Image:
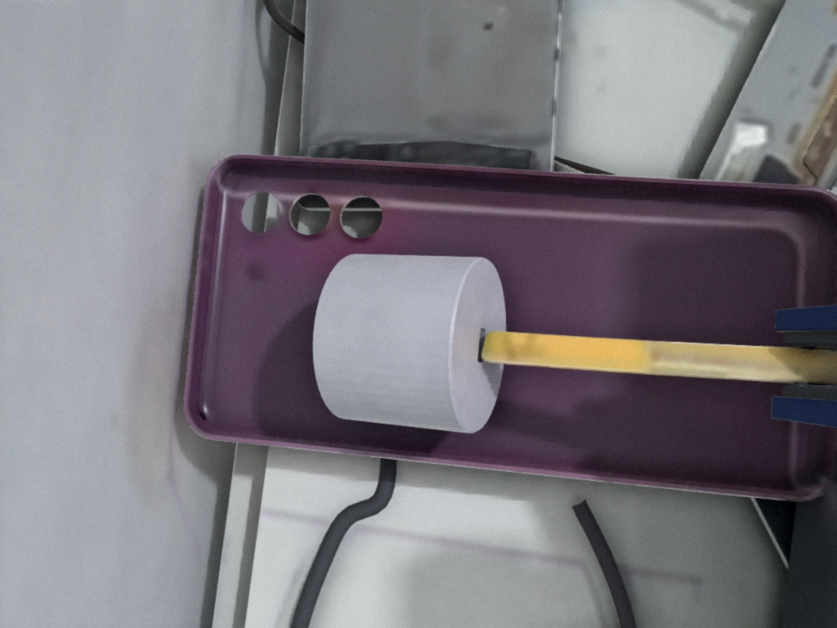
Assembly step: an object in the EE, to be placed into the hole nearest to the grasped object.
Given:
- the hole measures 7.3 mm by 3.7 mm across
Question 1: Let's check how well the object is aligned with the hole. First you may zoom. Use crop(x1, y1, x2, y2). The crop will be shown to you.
crop(460, 270, 630, 440)
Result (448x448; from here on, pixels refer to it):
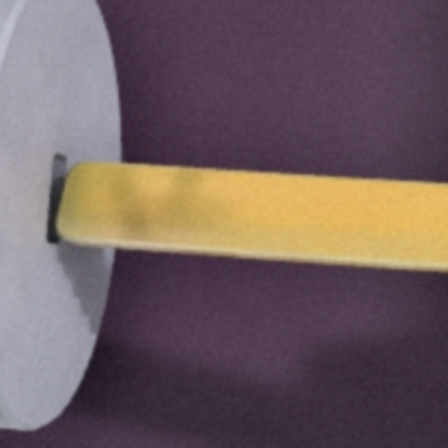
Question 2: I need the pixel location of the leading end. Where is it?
[63, 203]
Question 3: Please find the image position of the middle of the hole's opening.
[56, 198]
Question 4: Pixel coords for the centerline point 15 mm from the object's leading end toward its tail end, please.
[240, 213]
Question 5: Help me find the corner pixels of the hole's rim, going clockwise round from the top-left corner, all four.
[53, 151], [67, 156], [59, 245], [45, 242]
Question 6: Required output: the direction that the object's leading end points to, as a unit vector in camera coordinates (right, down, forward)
[-0.87, -0.04, 0.48]
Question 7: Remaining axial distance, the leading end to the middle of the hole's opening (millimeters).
0.4 mm
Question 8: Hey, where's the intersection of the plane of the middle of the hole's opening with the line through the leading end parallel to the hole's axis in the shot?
[58, 202]
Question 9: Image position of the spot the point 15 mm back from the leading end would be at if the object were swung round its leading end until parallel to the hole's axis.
[246, 215]
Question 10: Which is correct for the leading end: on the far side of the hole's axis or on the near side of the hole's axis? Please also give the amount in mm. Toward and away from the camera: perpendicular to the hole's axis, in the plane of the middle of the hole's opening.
0.5 mm to the far side
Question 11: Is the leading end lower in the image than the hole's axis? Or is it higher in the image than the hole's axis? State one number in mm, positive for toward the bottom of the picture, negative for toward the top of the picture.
0.3
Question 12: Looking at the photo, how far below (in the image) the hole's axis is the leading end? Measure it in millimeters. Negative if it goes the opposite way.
0.3
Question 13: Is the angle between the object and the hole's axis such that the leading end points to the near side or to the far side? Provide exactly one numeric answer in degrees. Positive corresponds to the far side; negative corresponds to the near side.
7
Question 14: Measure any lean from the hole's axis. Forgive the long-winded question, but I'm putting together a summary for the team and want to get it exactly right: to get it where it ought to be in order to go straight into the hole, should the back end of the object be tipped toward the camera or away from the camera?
Away
